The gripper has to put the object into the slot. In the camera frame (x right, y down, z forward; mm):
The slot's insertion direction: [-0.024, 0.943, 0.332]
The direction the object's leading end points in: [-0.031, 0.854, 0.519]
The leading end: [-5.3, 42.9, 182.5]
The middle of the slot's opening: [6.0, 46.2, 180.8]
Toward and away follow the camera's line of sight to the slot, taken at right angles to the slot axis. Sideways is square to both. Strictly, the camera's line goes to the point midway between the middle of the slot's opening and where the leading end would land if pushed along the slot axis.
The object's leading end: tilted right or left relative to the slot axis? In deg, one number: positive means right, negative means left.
-1

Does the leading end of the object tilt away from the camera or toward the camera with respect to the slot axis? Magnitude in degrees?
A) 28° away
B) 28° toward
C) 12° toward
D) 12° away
D

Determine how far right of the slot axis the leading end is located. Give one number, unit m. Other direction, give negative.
-0.0114

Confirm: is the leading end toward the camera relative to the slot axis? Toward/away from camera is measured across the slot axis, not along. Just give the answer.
No
